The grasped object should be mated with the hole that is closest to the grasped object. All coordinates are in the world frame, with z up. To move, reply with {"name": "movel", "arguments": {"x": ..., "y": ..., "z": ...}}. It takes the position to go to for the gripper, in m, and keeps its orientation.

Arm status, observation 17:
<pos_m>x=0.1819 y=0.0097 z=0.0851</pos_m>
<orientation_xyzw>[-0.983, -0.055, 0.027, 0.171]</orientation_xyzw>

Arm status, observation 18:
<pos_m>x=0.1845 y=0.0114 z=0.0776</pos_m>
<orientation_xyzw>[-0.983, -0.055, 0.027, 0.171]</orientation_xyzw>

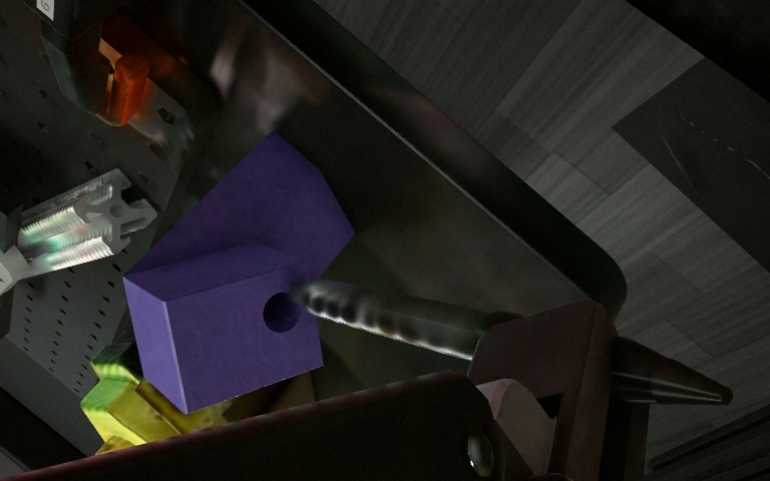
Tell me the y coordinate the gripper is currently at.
0.0114 m

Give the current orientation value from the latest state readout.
[-0.983, -0.055, 0.027, 0.171]
